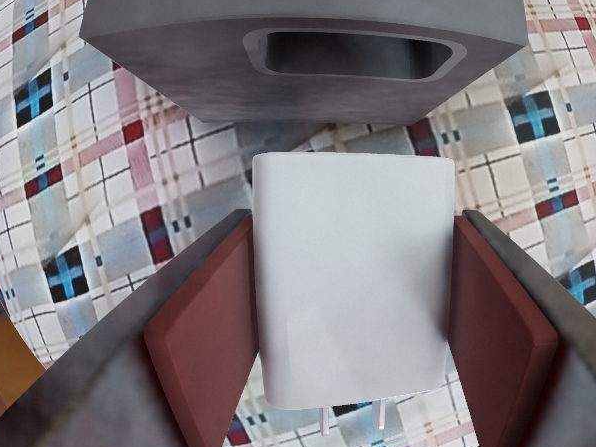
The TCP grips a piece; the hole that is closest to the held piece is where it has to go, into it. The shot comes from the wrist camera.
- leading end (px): (351, 158)
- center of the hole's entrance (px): (353, 57)
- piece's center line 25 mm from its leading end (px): (351, 285)
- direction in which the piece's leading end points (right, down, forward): [0.00, -1.00, -0.09]
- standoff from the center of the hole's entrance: 22.1 mm
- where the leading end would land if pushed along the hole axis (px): (353, 53)
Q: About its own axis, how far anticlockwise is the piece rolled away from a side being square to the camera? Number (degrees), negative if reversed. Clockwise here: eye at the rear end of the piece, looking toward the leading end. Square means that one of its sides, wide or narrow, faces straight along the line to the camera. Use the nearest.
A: -14
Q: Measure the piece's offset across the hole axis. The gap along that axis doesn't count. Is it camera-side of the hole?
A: Yes.
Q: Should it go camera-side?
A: No.
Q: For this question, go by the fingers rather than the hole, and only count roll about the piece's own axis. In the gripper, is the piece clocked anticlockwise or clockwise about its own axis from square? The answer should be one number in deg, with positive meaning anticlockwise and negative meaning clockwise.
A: -16
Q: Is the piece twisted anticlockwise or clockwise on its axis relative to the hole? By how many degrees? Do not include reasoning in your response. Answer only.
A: 7° clockwise
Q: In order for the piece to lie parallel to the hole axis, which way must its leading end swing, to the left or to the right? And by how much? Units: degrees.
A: 1° right
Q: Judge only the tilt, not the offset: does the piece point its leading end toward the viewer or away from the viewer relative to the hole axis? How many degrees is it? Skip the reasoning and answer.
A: 1° toward
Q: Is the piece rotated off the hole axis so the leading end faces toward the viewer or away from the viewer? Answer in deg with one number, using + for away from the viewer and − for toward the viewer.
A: -1
